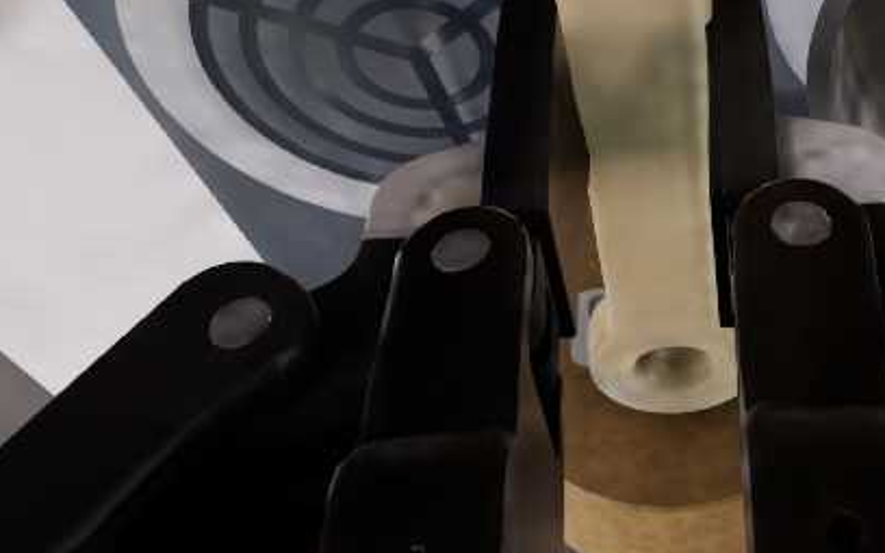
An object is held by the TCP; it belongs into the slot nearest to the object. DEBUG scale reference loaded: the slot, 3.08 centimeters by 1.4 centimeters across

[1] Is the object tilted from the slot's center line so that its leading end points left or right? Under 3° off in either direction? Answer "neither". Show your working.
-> Leading end at [677, 390]
50 mm back along its center line: [658, 195]
If it were straight, that would be at [657, 211]
The difference has a component of 2.9 px right
At about 7.22 px/mm, that's 2.9 / 7.22 = 0.4 mm
Its back end leans asin(0.4 / 50) = 0° that way
=> neither

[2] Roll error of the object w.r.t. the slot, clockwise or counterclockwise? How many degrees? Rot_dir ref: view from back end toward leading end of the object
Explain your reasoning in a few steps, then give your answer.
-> Across its leading end, its midline runs from [642, 392] to [713, 387]
Matched to the slot, that would run from [642, 392] to [713, 388]
So it's rolled about 1° counterclockwise
=> Counterclockwise, 1°

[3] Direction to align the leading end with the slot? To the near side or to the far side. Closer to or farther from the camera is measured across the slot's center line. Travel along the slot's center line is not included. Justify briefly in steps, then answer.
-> Leading end at [677, 390], slot at [670, 321]
Gap along the axis ≈ 0.8 mm
Pushed straight in, it lands at [678, 392]
Its miss has a component of 71.2 px to the near side
Scale that way ≈ 5.07 px/mm
Offset = 71.2 / 5.07 = 14.0 mm
=> Far side

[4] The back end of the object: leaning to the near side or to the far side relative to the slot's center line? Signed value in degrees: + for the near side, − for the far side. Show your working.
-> Leading end at [677, 390]
50 mm back along its center line: [658, 195]
If it were straight, that would be at [657, 211]
The difference has a component of 17.0 px to the far side
At about 5.72 px/mm, that's 17.0 / 5.72 = 3.0 mm
Its back end leans asin(3.0 / 50) = 3° that way, so its leading end points to the near side
=> -3

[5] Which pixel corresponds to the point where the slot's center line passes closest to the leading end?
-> [670, 319]

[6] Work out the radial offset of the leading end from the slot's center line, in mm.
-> 14.0 mm
